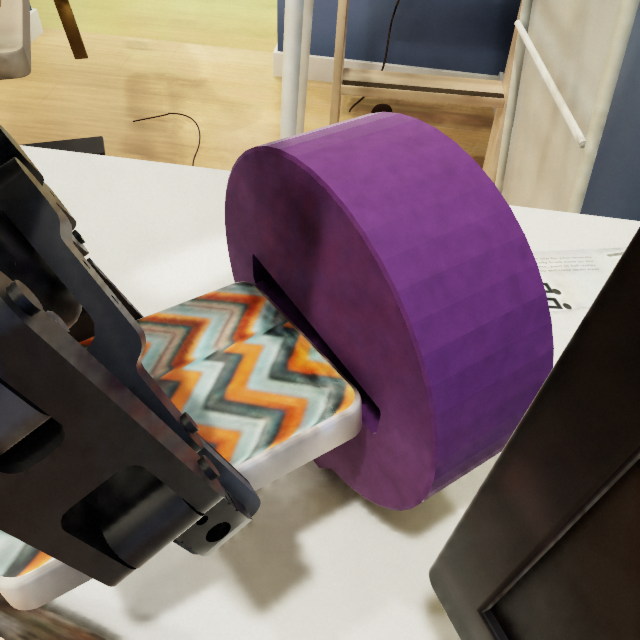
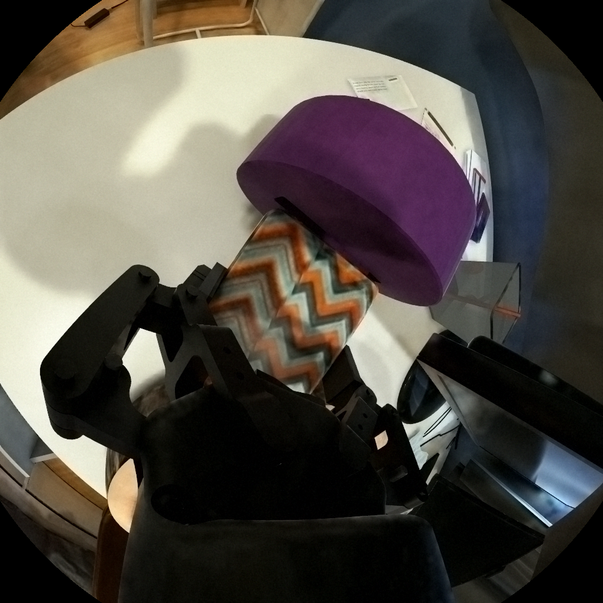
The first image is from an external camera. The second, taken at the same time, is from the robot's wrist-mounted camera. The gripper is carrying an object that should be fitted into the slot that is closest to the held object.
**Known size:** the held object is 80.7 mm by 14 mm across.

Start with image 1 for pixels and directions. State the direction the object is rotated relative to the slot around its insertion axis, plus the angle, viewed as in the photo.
counterclockwise, 11°
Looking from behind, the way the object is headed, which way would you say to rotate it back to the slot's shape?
Clockwise.
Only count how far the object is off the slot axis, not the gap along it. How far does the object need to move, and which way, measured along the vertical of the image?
1.6 mm toward the top
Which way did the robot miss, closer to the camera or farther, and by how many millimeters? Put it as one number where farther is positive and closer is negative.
+0.9 mm
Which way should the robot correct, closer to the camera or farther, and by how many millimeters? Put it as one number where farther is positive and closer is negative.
-0.9 mm
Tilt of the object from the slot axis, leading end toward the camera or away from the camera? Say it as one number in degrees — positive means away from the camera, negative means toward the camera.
-1
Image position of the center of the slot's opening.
(308, 337)
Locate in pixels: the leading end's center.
(303, 344)
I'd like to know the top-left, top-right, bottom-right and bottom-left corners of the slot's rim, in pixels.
(252, 252), (381, 411), (375, 437), (253, 280)
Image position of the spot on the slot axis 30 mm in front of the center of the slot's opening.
(230, 372)
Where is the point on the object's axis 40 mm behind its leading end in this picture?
(196, 392)
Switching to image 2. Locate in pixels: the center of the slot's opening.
(333, 243)
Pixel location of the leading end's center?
(330, 248)
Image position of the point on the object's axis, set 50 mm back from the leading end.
(280, 321)
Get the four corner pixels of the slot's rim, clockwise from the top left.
(272, 198), (283, 195), (382, 284), (367, 278)
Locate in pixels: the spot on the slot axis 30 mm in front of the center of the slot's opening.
(304, 288)
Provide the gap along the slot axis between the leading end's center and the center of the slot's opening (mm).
2.5 mm
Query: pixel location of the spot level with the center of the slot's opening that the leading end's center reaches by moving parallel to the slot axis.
(332, 244)
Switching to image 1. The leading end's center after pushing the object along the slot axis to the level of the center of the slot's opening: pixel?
(309, 341)
